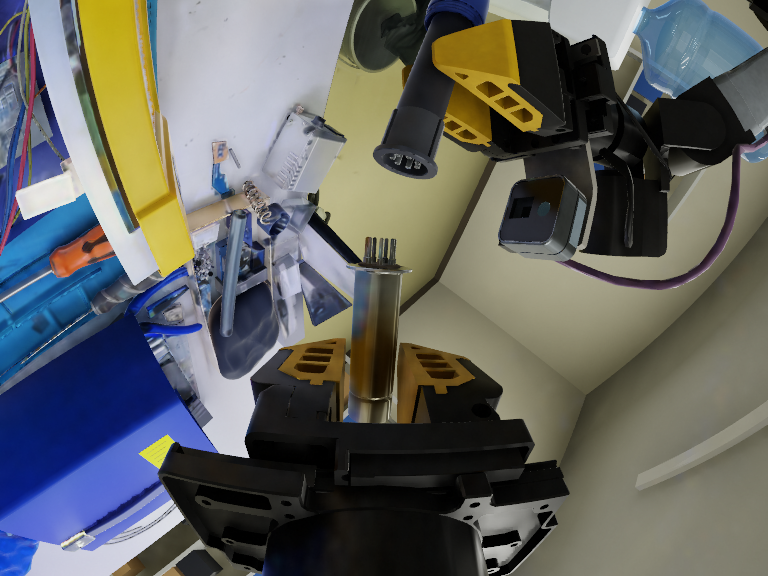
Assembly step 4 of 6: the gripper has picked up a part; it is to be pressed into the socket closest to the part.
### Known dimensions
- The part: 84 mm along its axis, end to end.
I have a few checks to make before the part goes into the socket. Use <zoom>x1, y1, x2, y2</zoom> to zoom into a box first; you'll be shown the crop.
<zoom>220, 100, 460, 340</zoom>
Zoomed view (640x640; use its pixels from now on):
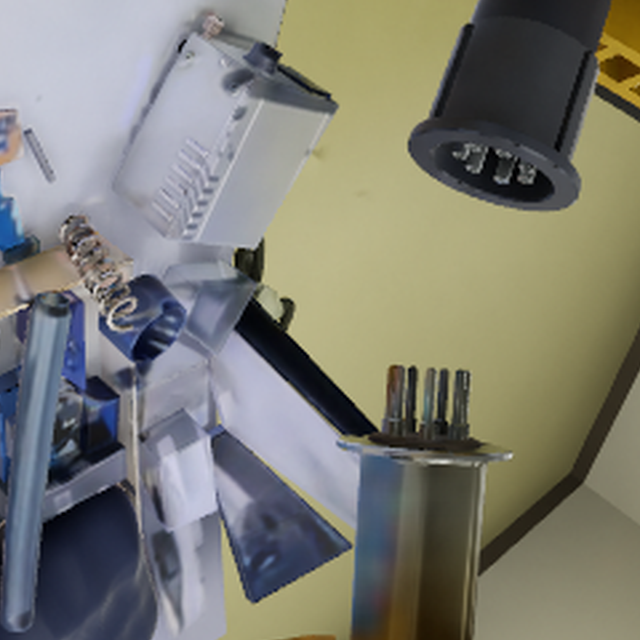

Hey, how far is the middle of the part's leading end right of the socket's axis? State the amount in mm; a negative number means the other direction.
0.6

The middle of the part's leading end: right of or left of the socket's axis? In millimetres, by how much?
0.6 mm right

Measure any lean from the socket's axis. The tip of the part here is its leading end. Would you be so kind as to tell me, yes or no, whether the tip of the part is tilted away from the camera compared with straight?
No

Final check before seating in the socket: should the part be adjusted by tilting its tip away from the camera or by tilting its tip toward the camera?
It should be adjusted by tilting its tip 8° away from the camera.

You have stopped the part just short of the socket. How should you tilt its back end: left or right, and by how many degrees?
Left, 14°

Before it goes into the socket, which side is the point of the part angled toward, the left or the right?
It's angled toward the left.

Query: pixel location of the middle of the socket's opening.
[491, 173]

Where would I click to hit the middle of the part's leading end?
[430, 367]

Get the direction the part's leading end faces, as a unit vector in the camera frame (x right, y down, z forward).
[0.07, -0.99, -0.14]

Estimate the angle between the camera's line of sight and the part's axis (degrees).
90

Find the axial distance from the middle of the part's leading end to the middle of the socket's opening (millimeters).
34.5

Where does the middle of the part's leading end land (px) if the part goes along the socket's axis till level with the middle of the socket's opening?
[493, 178]

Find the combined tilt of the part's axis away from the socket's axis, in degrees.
16
